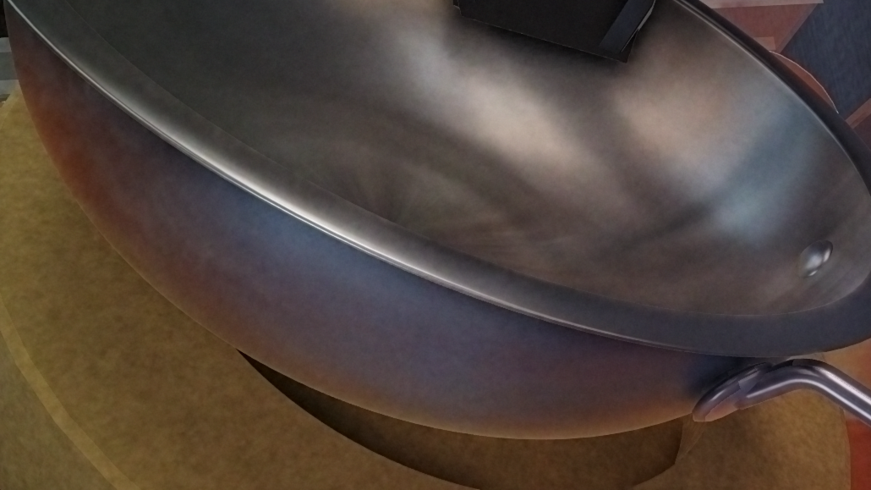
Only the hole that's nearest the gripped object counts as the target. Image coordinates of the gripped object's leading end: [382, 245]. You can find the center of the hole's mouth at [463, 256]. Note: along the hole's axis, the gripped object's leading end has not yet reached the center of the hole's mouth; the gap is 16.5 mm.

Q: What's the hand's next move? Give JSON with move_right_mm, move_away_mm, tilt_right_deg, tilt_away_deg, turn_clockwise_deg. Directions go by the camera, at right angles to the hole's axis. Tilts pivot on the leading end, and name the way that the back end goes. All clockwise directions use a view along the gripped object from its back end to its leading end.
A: {"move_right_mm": 9.6, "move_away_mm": 28.3, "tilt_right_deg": 1, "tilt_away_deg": -5, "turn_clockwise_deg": 0}
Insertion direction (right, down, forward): [-0.42, 0.75, 0.51]
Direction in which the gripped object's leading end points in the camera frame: [-0.42, 0.80, 0.43]
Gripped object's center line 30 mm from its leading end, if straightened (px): [489, 26]
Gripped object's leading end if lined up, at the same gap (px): [511, 167]
